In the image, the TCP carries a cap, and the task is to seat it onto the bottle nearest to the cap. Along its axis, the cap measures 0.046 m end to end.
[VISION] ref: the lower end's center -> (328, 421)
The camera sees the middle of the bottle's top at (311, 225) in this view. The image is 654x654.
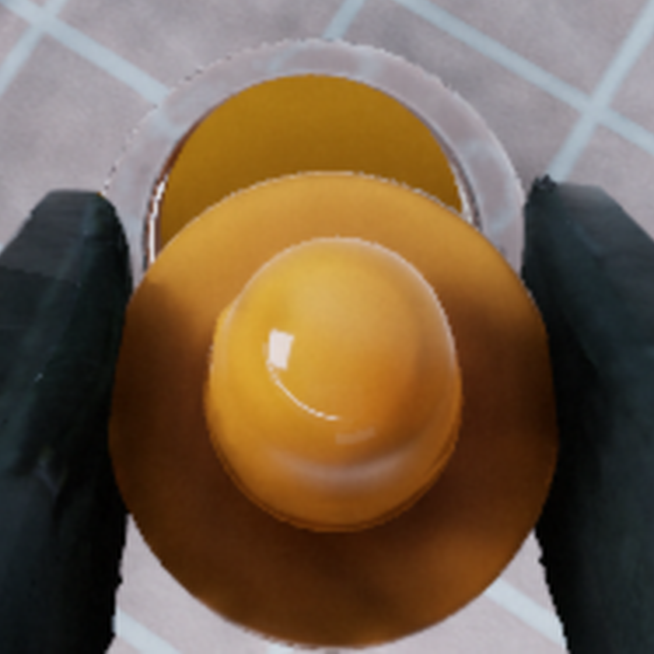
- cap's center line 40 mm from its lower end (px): (334, 357)
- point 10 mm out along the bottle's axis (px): (310, 217)

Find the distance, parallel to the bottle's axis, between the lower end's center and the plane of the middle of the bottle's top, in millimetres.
Can't tell exactly from nearly end-on: probably 1 to 15 mm. A look from the side would settle it.
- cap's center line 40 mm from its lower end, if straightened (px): (333, 465)
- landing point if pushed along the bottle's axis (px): (328, 416)

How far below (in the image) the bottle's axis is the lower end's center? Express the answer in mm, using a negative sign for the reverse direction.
15.1

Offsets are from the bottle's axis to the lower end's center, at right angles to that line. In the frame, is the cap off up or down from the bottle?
down

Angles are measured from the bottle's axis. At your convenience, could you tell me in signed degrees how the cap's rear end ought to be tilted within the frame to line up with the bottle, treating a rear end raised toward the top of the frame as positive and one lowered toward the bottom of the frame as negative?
-8°
